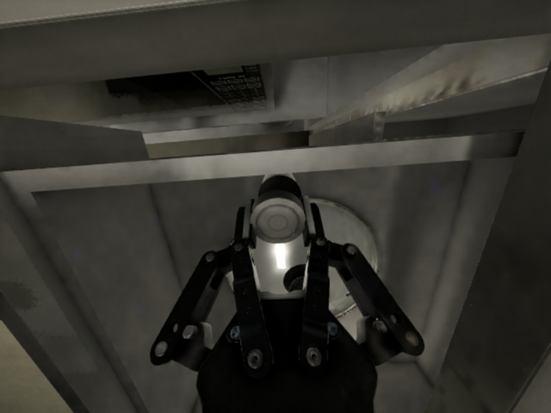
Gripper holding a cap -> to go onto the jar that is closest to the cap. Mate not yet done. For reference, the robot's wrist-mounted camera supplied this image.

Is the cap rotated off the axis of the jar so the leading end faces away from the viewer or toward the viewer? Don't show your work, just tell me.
Toward
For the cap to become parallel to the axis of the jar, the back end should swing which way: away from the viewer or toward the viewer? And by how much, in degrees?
Toward, 12.1°
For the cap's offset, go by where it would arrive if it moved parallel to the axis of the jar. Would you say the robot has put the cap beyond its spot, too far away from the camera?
Yes
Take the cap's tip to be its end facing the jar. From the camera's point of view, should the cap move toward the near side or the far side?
Toward the near side.
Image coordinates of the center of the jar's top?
(279, 196)
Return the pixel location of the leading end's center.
(277, 213)
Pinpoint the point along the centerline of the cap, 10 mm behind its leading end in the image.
(277, 220)
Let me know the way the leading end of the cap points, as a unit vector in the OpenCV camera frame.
[0.00, -0.51, 0.86]
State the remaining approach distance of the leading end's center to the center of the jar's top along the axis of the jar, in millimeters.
Unclear from this far: probably 25 to 43 mm. A closer look would settle it.
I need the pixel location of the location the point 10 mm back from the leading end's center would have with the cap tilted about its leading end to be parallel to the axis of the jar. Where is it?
(277, 218)
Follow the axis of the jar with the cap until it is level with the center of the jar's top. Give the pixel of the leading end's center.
(277, 202)
